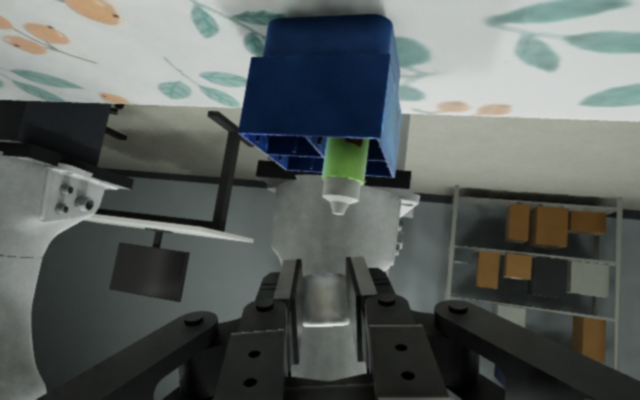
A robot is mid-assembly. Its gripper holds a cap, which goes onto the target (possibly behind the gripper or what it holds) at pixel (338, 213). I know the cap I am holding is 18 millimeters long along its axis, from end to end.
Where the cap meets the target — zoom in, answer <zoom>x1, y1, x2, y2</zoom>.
<zoom>210, 150, 410, 350</zoom>
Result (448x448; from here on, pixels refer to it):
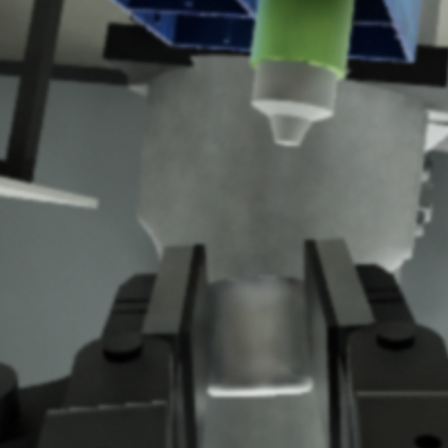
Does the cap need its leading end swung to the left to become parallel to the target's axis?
No
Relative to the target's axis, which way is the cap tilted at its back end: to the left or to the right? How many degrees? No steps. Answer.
Right, 10°
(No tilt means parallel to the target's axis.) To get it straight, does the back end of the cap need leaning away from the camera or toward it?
Away from the camera
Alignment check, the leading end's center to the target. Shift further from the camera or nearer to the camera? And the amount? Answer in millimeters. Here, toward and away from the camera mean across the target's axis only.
Can't tell exactly from this view: somewhere between 7 mm nearer and 7 mm further. I'd look again from closer, or from another side.
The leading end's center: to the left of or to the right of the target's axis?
Left
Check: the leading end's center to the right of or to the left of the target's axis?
Left
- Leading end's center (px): (255, 284)
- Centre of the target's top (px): (287, 143)
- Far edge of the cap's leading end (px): (256, 291)
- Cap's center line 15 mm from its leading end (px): (259, 373)
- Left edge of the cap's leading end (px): (204, 286)
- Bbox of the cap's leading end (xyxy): [205, 276, 306, 292]
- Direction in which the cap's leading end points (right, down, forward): [-0.04, -0.94, 0.33]
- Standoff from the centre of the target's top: 26 mm
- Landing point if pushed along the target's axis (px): (274, 139)
